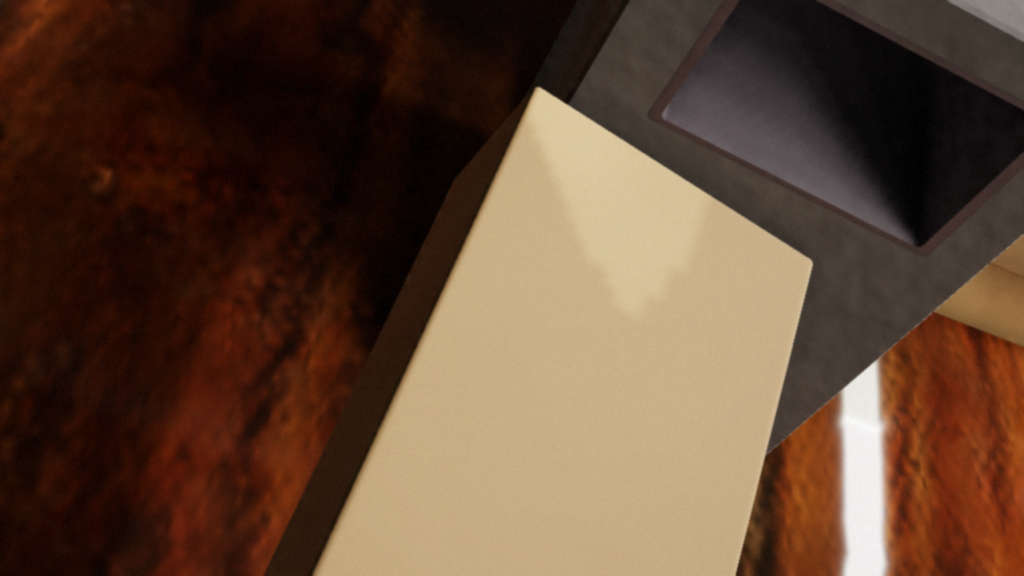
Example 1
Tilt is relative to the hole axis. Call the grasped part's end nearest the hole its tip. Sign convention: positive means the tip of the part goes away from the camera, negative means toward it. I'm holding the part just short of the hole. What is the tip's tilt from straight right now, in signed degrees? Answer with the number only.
-8

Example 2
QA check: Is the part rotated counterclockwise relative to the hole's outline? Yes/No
No

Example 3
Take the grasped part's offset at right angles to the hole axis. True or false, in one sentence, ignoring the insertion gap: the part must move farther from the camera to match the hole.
True, it must move farther from the camera.

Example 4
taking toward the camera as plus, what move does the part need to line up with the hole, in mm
-0.8 mm

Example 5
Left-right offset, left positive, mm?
15.4 mm

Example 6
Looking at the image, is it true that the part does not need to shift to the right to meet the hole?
No

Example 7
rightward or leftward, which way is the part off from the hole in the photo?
leftward

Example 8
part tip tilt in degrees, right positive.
4
